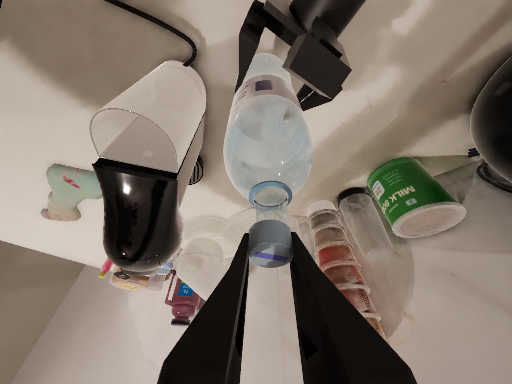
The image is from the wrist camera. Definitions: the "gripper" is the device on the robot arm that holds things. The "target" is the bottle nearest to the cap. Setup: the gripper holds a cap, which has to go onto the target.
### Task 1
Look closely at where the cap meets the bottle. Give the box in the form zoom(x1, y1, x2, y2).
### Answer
zoom(210, 190, 310, 290)
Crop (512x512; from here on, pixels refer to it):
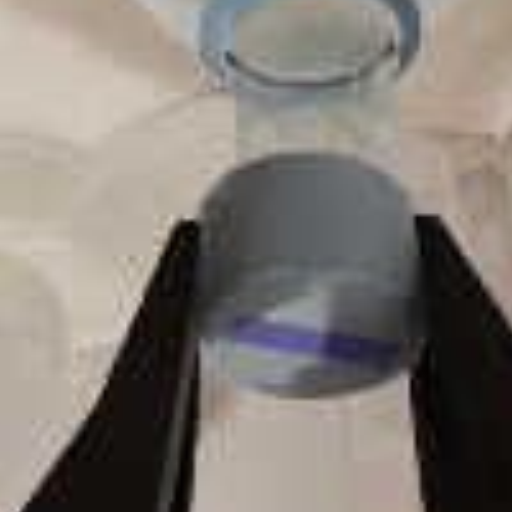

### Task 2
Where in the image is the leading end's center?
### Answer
(305, 224)

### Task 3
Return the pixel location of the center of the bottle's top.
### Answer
(315, 146)

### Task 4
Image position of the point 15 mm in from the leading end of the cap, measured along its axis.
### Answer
(309, 326)

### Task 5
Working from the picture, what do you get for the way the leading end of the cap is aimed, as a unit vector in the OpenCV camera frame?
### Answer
[0.02, -0.64, 0.77]

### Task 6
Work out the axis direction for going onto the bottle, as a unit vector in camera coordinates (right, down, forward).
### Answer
[0.01, -0.73, 0.68]

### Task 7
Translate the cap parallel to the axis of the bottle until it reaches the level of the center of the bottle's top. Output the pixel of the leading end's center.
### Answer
(302, 170)

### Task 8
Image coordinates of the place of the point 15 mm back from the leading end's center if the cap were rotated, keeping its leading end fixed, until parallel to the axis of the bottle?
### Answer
(310, 335)

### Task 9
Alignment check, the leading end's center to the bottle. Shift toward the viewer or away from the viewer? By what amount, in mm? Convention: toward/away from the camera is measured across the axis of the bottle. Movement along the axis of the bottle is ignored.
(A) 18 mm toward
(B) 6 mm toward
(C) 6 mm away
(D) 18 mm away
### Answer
B

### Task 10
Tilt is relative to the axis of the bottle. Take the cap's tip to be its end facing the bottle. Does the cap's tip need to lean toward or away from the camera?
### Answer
It needs to lean toward the camera.
